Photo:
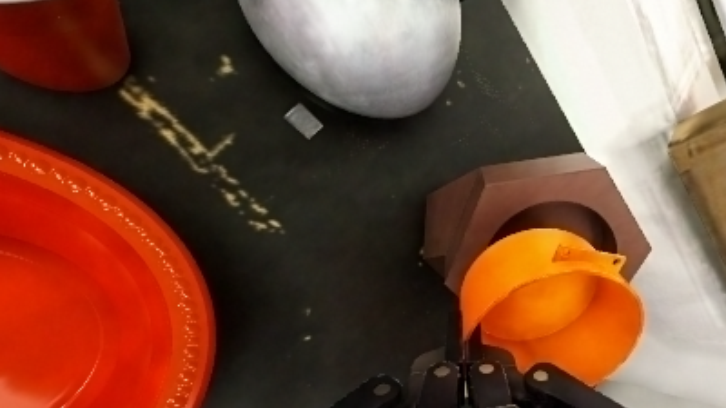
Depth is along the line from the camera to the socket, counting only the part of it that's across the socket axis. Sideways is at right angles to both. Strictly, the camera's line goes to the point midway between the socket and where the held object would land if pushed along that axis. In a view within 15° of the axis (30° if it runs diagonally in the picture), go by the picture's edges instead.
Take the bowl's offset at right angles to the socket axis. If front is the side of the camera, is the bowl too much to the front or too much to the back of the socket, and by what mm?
Too much to the front, 9.3 mm.
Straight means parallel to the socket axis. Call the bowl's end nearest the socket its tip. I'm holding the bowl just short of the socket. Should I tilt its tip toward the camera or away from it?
Away from the camera.
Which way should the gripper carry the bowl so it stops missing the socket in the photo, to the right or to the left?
It should carry it to the right.
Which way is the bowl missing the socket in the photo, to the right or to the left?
It's missing it to the left.
